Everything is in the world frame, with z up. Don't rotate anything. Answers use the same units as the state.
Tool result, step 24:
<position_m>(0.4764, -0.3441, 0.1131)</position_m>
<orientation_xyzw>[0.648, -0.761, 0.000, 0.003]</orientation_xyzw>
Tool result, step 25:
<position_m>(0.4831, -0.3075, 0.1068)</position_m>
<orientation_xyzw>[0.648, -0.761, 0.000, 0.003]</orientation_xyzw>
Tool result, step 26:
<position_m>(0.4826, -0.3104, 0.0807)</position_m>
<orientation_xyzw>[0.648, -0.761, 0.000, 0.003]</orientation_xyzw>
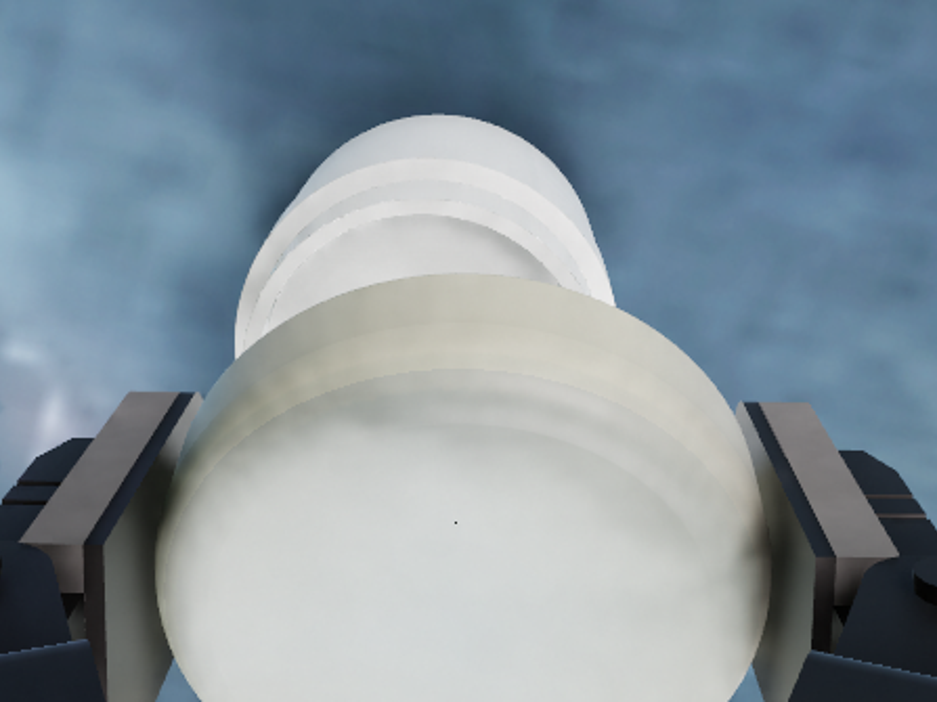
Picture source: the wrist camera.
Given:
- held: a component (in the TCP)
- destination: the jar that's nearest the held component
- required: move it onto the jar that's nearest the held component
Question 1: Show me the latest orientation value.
[0.648, -0.761, 0.000, 0.003]
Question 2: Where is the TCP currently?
(0.4826, -0.3104, 0.0807)
